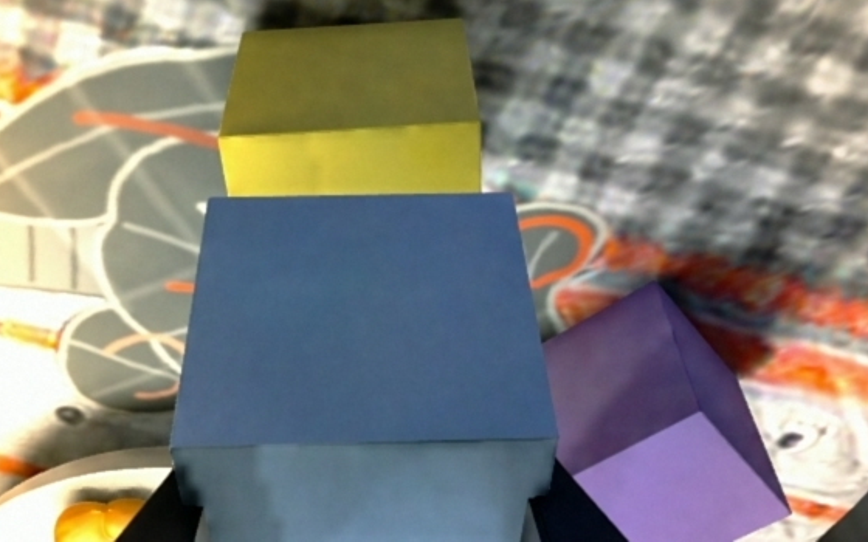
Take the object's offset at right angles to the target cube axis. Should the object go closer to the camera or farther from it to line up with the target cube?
Farther
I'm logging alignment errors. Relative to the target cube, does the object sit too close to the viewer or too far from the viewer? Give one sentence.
It sits too close to the viewer.
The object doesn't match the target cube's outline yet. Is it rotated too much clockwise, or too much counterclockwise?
It's rotated too much clockwise.
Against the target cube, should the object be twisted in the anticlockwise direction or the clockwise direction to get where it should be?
anticlockwise
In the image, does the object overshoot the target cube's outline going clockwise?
Yes.
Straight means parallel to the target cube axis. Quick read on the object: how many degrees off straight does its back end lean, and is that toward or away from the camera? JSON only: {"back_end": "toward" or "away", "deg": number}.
{"back_end": "away", "deg": 6}
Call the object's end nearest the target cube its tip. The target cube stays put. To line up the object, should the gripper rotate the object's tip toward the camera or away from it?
Rotate the tip 6° away from the camera.
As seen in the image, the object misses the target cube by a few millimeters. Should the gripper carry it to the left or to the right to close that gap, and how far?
To the left, 1.1 mm
